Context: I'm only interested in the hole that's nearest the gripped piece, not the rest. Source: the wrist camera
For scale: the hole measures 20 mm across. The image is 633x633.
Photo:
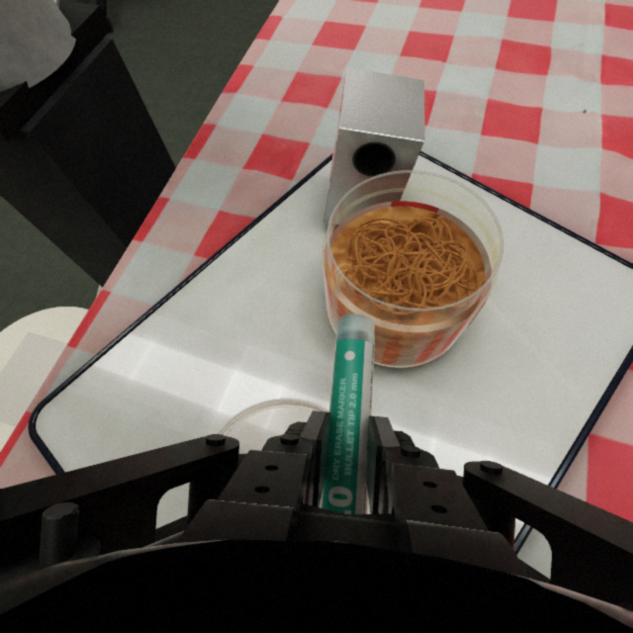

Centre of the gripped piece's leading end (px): (356, 320)
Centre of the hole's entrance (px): (373, 160)
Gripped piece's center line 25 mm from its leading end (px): (352, 376)
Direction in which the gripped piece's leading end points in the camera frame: [0.11, -0.90, 0.41]
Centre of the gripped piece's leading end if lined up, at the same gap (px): (363, 316)
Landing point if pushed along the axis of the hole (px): (368, 166)
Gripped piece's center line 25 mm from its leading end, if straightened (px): (352, 376)
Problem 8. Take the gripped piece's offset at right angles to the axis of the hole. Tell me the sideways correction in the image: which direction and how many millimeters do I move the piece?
Right, 3 mm
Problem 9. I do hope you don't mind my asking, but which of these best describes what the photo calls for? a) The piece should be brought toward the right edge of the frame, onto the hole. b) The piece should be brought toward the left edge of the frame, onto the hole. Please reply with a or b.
a
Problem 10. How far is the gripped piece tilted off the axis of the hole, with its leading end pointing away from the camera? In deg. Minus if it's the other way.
-1.0
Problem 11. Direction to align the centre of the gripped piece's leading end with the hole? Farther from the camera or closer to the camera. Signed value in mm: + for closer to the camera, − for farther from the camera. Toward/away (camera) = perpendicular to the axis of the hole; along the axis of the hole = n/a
+4
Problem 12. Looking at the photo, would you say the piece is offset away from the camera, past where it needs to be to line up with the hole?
Yes
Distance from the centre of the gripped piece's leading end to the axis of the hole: 5 mm
